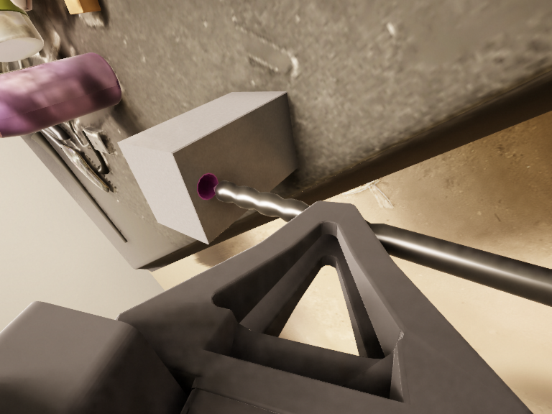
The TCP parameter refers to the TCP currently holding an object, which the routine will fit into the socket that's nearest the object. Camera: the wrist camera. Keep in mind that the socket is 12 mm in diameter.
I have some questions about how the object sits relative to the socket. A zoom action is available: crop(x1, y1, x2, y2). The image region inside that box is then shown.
crop(140, 120, 250, 230)
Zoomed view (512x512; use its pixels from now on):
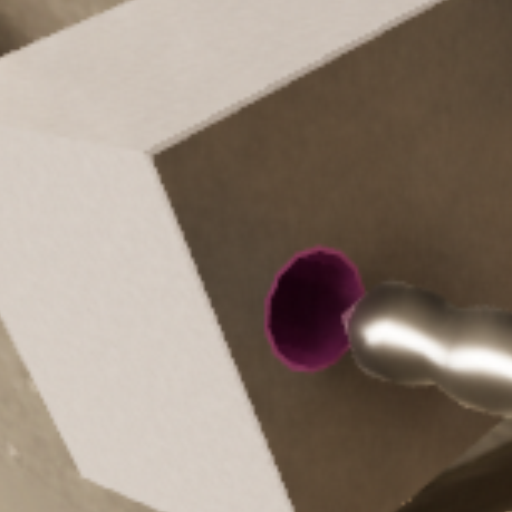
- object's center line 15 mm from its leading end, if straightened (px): [446, 343]
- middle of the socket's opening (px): [316, 310]
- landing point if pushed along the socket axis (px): [338, 314]

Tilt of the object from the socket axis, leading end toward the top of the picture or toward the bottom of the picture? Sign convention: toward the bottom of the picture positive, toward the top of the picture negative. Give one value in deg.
-1

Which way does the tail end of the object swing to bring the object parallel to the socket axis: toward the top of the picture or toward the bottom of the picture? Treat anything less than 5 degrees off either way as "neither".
neither
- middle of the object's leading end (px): [341, 315]

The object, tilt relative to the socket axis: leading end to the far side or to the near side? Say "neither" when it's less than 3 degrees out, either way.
near side

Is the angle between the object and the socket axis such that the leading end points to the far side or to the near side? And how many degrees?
near side, 6 degrees
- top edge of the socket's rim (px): [331, 252]

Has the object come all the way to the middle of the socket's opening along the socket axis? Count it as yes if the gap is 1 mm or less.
yes
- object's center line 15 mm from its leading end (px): [455, 349]
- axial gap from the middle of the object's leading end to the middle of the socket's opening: 0.5 mm
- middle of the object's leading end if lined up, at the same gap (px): [319, 310]
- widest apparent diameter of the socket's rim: 117 px
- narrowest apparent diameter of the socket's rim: 89 px

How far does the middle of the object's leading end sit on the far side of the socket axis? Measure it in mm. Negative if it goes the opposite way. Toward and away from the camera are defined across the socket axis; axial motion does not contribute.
+3.0

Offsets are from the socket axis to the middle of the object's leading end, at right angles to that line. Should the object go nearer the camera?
Yes
